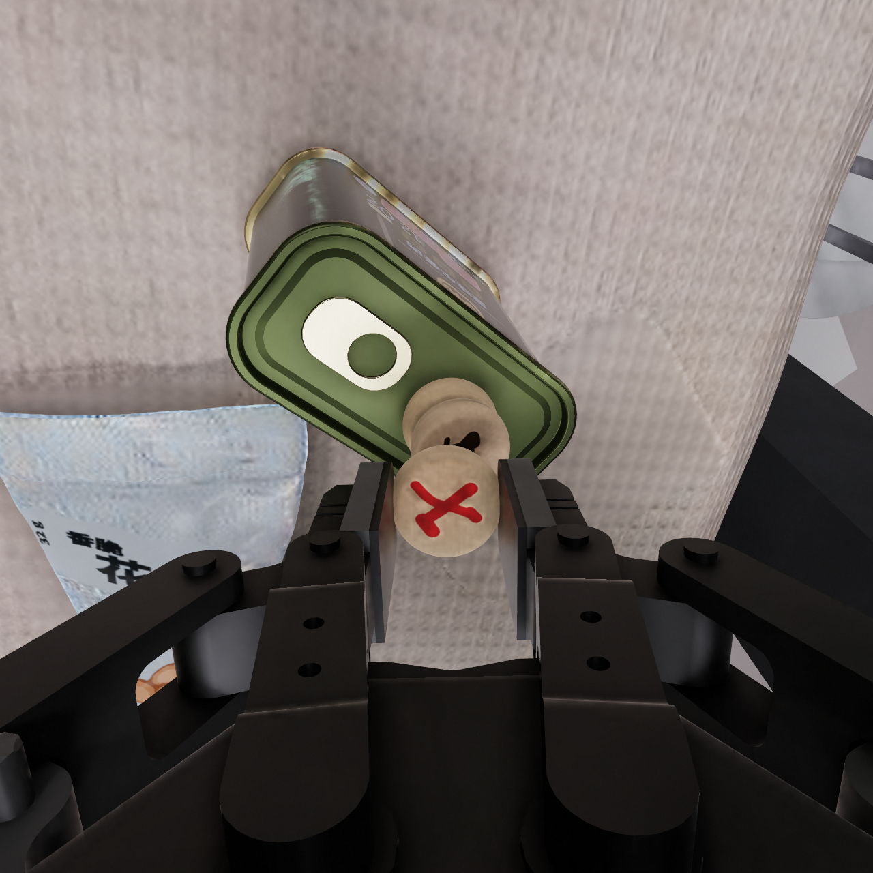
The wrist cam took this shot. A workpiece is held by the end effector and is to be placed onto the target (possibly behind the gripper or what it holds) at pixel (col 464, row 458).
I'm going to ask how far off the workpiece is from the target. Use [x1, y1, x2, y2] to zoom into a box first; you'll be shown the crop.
[280, 360, 570, 650]
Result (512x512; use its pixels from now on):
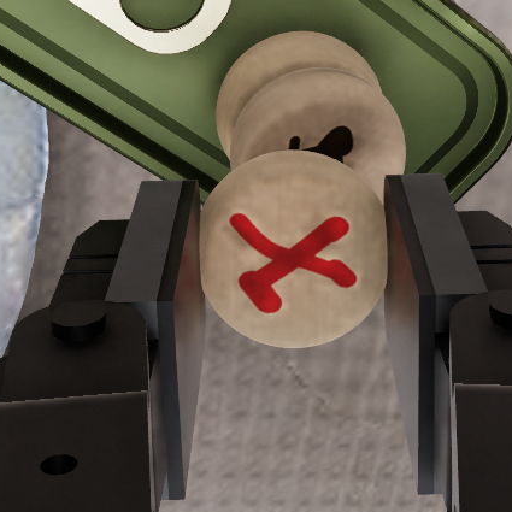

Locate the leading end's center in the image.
(292, 233)

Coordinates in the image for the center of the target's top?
(325, 173)

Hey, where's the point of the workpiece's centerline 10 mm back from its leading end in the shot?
(293, 264)

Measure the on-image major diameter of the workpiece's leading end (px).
183 px

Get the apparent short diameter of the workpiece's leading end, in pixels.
170 px

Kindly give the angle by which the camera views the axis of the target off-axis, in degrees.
35°

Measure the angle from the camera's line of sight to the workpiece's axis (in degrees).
21°

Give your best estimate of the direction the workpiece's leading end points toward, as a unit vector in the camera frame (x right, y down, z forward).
[0.00, -0.29, 0.96]

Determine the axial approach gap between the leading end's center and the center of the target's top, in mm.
13.0 mm

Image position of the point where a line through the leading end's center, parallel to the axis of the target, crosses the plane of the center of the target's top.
(275, 178)

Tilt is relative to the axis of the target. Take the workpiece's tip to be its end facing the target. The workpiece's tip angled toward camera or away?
away

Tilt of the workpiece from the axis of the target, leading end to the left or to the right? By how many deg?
right, 5°

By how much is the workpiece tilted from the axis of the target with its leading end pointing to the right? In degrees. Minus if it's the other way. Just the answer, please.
+5

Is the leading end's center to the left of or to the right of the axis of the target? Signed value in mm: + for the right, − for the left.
-6.7

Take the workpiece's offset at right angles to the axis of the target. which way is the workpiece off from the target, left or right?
left
